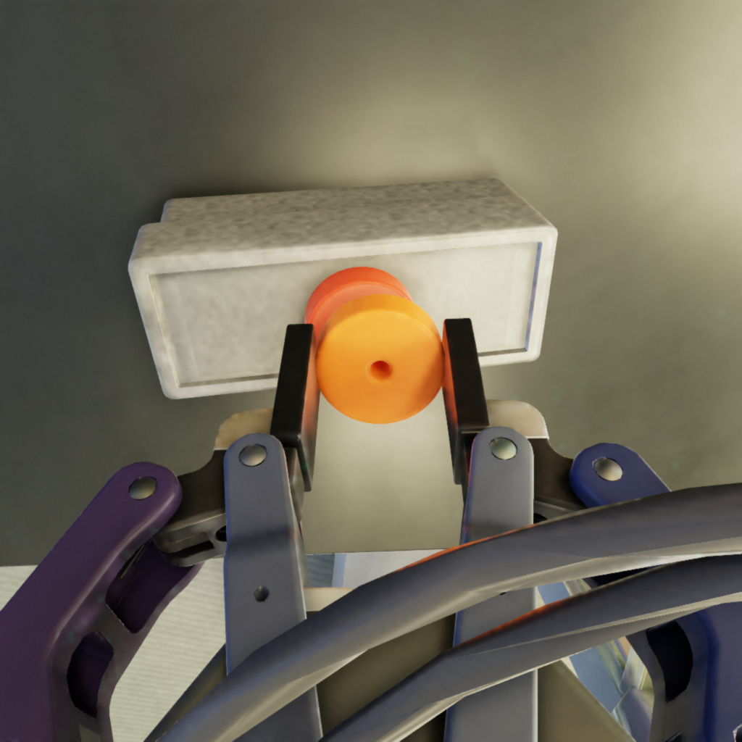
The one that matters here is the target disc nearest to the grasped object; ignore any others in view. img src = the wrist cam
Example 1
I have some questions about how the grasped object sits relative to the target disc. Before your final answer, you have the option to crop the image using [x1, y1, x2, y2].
[290, 230, 520, 460]
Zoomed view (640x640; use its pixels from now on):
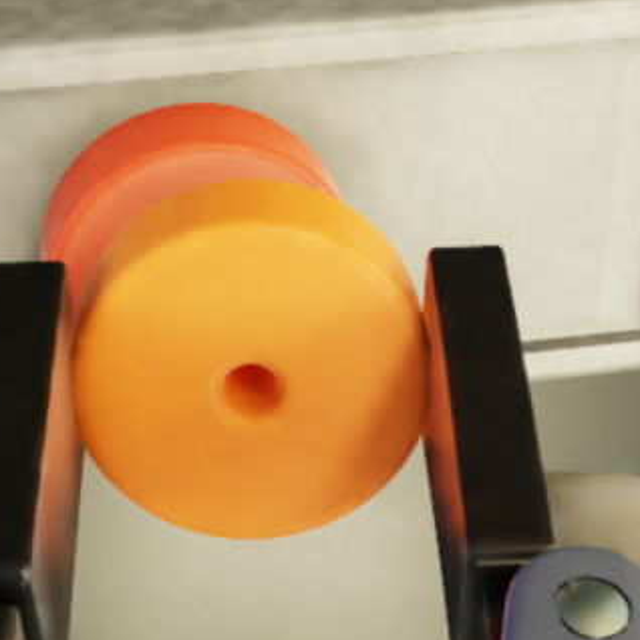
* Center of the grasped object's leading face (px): (249, 336)
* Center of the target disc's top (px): (206, 292)
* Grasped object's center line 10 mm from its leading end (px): (250, 385)
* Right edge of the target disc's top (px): (360, 245)
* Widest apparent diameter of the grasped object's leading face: 343 px
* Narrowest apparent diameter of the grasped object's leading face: 305 px
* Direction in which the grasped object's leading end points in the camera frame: [0.00, -0.49, 0.87]
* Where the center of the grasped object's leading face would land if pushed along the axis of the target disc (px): (229, 276)

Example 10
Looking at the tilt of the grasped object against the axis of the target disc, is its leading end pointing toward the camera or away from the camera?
Away

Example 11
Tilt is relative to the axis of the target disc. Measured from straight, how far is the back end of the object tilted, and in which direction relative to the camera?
5.3°, toward the camera

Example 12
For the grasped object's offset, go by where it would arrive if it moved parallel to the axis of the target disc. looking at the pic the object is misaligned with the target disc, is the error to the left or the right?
to the right

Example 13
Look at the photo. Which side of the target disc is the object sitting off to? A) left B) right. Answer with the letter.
B

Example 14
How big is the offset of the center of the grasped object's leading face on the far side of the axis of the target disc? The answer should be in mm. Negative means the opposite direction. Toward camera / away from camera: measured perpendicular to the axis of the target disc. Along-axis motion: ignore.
-1.0

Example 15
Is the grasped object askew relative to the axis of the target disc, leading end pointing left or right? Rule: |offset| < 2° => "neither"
Right

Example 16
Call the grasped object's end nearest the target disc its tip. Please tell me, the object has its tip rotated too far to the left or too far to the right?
Too far to the right.
